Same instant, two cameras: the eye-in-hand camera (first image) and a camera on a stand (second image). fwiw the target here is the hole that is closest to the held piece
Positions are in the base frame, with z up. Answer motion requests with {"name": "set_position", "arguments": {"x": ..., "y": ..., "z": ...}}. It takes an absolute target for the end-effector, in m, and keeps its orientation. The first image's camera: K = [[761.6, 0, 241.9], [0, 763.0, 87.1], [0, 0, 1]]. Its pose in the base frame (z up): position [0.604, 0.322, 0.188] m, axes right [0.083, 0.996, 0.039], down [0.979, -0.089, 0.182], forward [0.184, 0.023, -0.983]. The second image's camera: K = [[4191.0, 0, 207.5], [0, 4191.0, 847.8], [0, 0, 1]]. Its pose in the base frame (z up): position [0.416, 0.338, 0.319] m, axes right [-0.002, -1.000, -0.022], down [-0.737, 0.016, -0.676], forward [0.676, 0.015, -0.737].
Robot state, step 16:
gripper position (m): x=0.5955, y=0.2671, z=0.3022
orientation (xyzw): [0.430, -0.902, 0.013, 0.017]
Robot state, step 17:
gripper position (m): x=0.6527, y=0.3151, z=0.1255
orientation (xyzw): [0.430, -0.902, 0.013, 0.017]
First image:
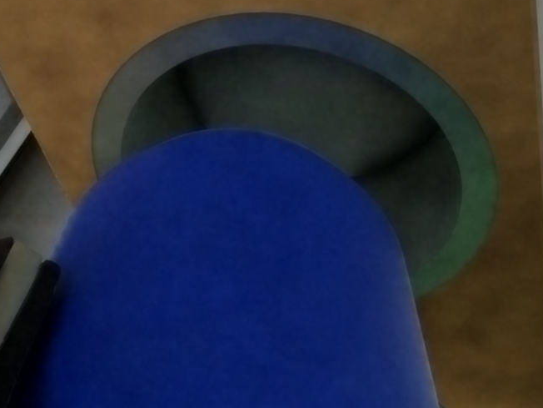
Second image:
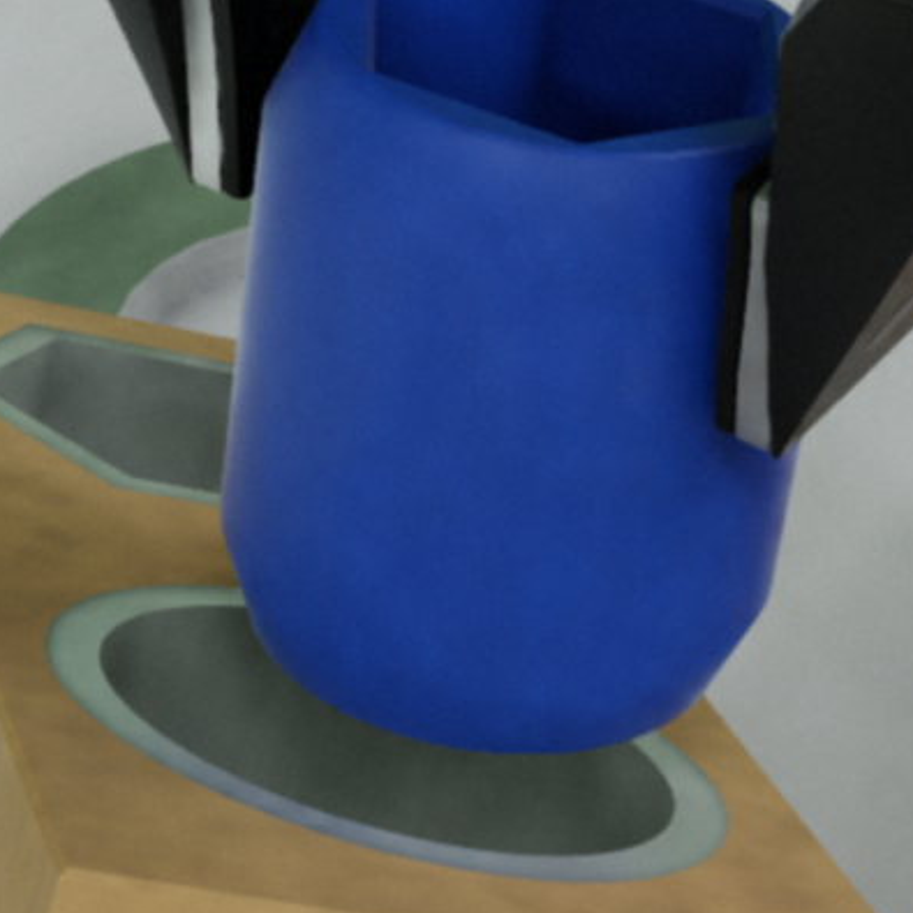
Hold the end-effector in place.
{"name": "set_position", "arguments": {"x": 0.6527, "y": 0.3151, "z": 0.1255}}
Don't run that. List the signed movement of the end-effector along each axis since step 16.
x=0.0572, y=0.0480, z=-0.1767
